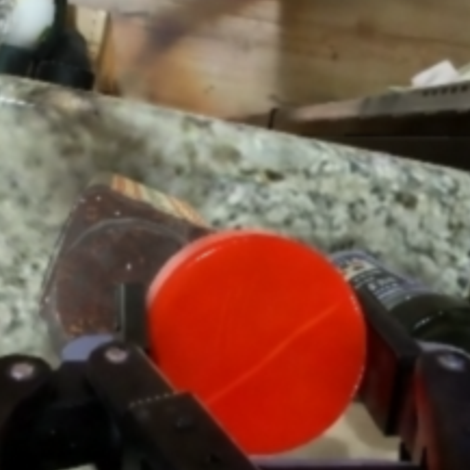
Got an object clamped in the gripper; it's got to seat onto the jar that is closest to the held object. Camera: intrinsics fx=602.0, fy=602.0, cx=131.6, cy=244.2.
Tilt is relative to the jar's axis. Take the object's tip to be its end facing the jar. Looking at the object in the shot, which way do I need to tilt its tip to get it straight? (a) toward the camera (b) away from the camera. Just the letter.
a
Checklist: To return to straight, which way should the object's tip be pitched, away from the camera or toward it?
The tip should be pitched 6° toward the camera.
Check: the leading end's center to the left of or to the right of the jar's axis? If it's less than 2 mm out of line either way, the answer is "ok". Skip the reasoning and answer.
right
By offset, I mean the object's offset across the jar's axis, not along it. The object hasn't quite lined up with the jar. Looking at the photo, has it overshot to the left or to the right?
It has overshot to the right.
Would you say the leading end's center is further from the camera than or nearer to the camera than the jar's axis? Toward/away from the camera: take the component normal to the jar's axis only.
further
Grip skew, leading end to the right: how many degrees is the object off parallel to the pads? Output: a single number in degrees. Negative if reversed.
1
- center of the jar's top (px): (132, 318)
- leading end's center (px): (239, 329)
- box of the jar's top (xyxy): [46, 232, 219, 400]
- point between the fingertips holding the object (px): (237, 312)
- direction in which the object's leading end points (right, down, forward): [0.00, -0.07, 1.00]
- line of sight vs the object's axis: 16°
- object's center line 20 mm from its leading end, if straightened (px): (254, 355)
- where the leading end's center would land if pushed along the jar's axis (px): (236, 323)
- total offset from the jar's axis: 30.0 mm
